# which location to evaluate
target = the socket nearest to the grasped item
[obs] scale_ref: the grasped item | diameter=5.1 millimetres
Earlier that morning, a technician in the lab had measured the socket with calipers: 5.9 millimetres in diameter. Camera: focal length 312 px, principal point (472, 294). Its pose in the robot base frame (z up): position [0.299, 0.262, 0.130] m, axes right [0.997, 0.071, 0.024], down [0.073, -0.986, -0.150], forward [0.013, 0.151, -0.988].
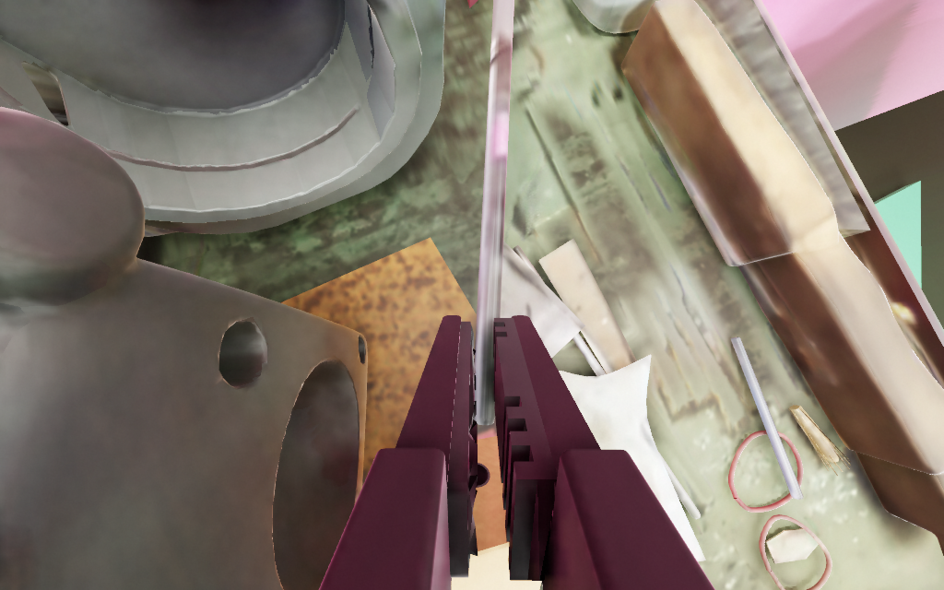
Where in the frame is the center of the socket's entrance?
(475, 474)
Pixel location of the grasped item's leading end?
(483, 421)
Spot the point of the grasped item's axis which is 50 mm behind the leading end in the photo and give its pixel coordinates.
(494, 191)
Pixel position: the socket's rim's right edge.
(488, 476)
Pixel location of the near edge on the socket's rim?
(474, 485)
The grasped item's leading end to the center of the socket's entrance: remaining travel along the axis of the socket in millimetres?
18.1 mm
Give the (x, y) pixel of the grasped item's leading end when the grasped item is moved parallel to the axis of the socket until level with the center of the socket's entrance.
(476, 486)
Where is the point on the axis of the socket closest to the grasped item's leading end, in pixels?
(481, 411)
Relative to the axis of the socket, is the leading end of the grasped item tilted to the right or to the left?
Right
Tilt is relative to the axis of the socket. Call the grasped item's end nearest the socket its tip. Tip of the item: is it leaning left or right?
Right.
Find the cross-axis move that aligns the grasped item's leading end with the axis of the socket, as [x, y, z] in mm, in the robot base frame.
[-0.2, 1.5, -2.9]
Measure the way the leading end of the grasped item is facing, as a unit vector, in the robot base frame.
[0.02, -1.00, -0.06]
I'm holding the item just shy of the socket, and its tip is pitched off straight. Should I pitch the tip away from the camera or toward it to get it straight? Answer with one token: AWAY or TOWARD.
AWAY
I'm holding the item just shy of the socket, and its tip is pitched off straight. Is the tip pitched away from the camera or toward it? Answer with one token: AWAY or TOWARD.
TOWARD
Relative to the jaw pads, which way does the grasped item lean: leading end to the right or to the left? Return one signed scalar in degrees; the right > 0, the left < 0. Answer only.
-3
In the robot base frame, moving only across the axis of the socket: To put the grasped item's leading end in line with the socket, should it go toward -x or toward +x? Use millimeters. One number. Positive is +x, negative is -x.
-0.2
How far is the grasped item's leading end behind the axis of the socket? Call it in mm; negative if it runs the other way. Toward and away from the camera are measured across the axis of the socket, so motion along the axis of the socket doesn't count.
-3.3
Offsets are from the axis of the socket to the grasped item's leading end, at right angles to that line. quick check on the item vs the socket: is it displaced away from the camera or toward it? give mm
toward the camera, 3.3 mm
